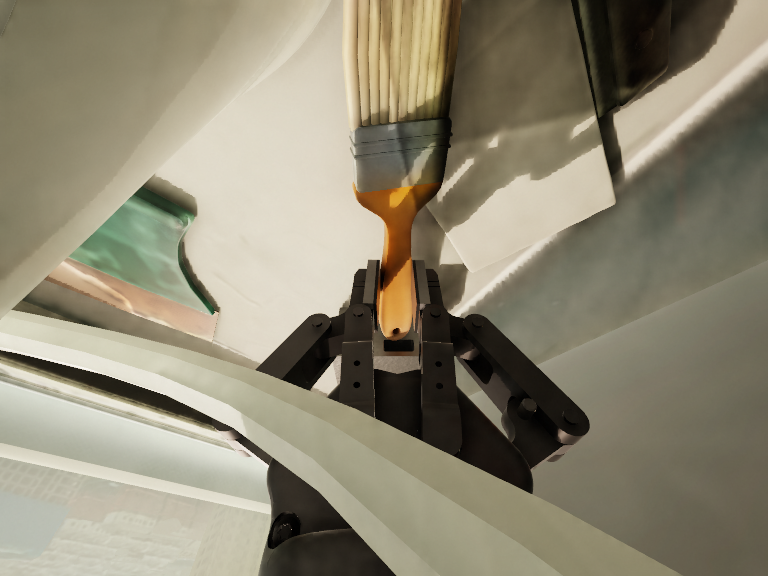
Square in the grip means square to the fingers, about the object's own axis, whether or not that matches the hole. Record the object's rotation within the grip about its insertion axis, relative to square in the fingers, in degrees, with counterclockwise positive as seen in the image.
+14.5°

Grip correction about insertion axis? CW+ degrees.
+14.5°

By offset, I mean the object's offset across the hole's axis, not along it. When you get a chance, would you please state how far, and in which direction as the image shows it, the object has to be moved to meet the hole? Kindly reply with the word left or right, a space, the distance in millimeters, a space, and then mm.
right 2.4 mm

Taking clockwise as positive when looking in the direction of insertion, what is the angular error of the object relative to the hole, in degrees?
-13.9°

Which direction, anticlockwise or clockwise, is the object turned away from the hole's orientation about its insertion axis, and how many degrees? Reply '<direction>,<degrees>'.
anticlockwise,13.9

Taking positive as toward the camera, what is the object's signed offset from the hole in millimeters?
-7.5 mm

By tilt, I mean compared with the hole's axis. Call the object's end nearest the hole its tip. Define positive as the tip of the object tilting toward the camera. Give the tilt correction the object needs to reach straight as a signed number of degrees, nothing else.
2.9

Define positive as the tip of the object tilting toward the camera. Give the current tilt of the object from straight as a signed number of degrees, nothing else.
-2.9

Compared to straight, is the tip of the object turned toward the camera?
No
